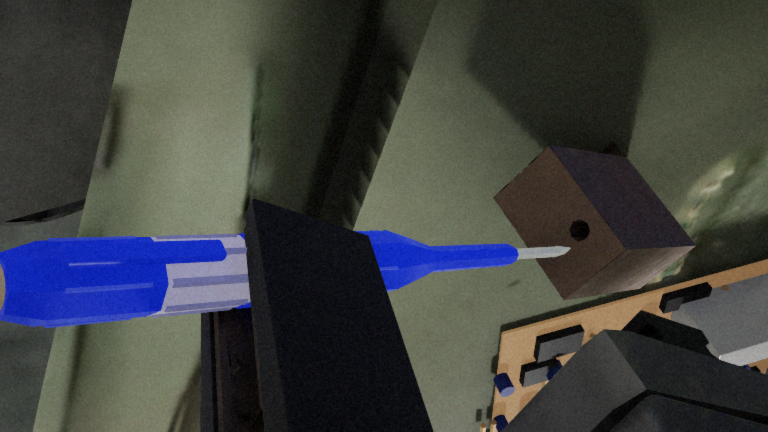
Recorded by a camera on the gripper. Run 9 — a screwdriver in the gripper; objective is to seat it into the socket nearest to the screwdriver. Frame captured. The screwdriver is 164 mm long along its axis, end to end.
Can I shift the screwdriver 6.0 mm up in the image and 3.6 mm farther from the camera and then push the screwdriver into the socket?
Not yet. Swing the screwdriver's back end 6.6 degrees closer to the camera, pivoting on its leading end. Then make that move, and slide it straight in.
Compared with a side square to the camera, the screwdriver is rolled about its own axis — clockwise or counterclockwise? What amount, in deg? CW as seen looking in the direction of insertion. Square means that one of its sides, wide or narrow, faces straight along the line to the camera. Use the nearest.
Counterclockwise, 33.7 degrees
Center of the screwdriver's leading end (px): (568, 250)
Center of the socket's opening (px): (579, 230)
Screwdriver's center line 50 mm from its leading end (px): (456, 257)
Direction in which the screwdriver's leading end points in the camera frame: [0.71, -0.01, 0.70]
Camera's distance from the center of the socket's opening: 26.3 cm
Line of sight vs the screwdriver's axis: 33.1 degrees
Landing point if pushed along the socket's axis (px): (591, 249)
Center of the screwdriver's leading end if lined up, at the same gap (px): (556, 230)
